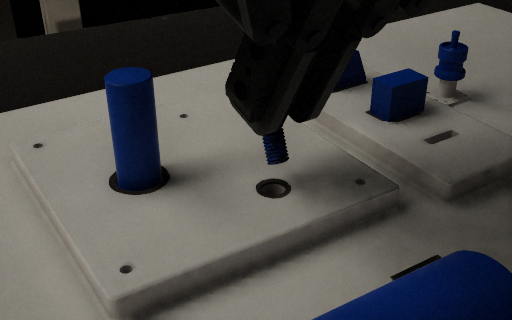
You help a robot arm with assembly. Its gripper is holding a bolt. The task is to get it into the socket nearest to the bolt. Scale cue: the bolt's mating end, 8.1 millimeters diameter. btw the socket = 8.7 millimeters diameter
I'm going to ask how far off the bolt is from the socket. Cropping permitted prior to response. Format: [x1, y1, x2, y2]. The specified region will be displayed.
[210, 110, 320, 220]
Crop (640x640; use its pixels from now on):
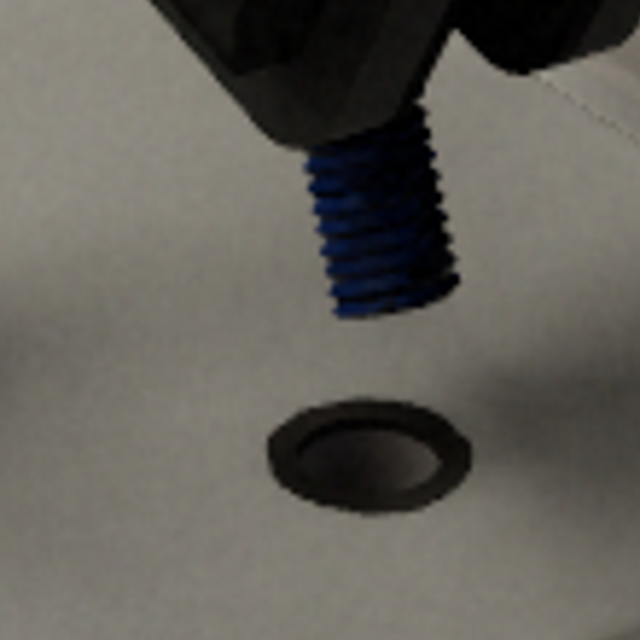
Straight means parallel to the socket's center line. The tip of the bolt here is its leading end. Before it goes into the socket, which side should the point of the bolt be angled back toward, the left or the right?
It should be angled back toward the left.
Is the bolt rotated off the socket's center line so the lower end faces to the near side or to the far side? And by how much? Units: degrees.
19° to the near side
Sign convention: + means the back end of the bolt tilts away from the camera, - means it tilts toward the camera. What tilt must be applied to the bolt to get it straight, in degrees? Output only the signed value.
-19
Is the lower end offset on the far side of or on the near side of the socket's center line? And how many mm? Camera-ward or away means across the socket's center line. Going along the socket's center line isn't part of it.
4 mm to the far side
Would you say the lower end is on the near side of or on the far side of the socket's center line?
far side
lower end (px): [397, 301]
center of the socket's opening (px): [368, 455]
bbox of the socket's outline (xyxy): [297, 416, 440, 494]
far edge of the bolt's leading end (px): [402, 288]
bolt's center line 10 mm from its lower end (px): [365, 142]
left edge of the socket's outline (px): [296, 453]
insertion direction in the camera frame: [0.00, 0.87, 0.50]
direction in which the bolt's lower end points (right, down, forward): [0.20, 0.96, 0.17]
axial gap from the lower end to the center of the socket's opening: 9 mm
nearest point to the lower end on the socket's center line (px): [370, 334]
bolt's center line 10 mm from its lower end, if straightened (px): [399, 156]
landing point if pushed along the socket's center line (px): [395, 421]
